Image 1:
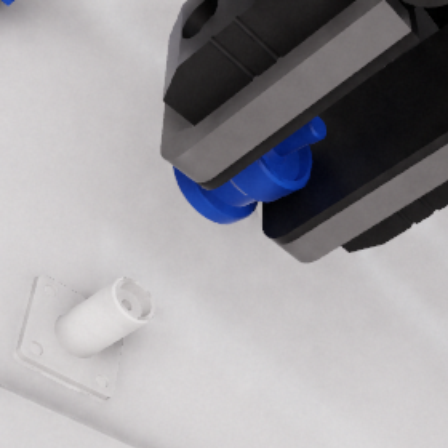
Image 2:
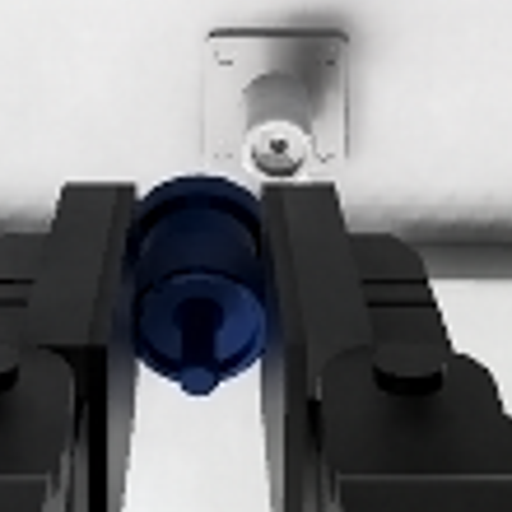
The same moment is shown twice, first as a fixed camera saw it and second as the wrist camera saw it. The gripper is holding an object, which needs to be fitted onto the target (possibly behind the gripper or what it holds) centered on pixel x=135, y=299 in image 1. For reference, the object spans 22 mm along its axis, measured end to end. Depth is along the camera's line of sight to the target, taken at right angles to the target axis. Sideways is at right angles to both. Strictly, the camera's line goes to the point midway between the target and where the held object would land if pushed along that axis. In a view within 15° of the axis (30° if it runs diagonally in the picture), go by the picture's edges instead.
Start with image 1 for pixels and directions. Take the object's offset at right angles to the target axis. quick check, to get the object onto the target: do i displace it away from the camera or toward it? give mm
away from the camera, 2.0 mm
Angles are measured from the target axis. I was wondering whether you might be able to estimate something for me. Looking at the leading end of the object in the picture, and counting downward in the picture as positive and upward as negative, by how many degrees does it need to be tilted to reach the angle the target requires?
+5.7°
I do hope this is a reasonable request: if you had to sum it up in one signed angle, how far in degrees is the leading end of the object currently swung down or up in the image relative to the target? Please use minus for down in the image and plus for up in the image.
+5.7°
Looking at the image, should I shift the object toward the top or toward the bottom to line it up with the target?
Shift it toward the bottom of the image.
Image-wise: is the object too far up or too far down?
Too far up
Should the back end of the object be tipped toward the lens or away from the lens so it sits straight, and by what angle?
Away from the lens, 7.6°
